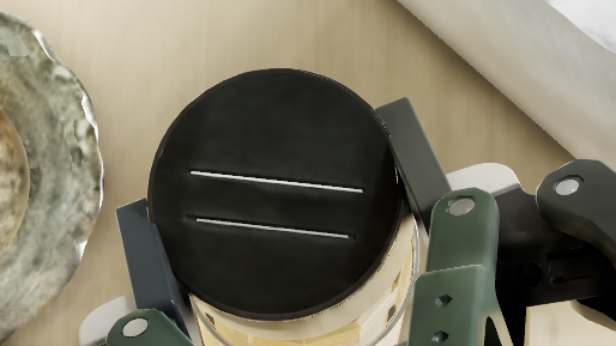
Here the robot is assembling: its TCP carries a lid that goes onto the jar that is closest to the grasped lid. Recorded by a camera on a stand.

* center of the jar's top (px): (299, 235)
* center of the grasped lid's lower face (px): (287, 215)
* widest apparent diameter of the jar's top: 220 px
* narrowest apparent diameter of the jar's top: 210 px
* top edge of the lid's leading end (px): (287, 93)
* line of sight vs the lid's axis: 15 deg
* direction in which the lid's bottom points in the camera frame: [0.14, 0.26, 0.96]
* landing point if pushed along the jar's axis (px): (288, 219)
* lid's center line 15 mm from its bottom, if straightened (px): (287, 196)

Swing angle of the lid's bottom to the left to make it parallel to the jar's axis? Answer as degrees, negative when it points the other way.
7

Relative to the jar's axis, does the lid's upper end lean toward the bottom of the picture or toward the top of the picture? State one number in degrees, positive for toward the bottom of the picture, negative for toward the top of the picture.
1

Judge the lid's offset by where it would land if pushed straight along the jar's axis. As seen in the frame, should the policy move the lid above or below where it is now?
Below

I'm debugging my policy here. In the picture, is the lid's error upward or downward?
Upward
